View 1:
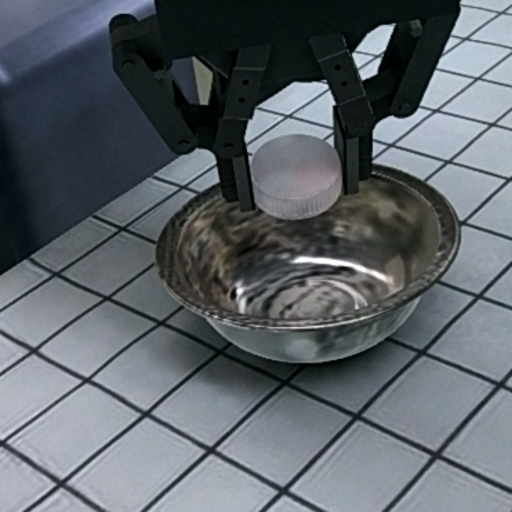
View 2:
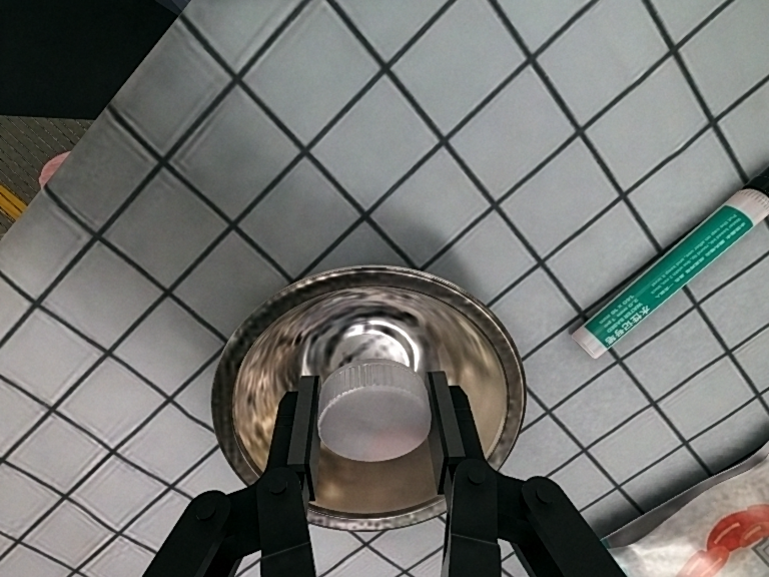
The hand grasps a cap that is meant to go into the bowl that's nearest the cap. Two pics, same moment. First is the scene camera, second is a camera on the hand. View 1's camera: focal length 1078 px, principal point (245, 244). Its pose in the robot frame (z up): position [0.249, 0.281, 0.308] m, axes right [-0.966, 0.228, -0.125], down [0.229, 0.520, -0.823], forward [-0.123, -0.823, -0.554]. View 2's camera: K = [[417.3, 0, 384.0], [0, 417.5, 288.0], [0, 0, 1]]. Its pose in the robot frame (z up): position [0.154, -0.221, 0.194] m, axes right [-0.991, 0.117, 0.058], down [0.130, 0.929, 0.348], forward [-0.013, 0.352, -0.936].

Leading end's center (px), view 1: (295, 187)
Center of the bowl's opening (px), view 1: (306, 232)
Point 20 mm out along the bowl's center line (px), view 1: (301, 194)
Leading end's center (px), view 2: (373, 396)
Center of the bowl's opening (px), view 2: (373, 414)
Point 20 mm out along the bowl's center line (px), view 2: (375, 447)
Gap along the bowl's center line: 13.0 mm
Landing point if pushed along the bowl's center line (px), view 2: (372, 378)
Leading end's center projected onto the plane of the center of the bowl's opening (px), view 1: (298, 211)

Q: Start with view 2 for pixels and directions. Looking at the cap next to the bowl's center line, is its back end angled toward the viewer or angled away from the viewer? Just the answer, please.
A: Away

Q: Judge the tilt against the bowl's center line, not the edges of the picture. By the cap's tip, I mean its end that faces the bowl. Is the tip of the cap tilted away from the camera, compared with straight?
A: No

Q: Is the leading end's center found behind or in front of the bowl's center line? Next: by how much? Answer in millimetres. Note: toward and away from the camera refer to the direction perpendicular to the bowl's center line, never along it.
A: In front, 18.0 mm

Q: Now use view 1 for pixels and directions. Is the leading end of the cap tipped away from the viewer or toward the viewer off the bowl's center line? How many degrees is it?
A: Away, 13°
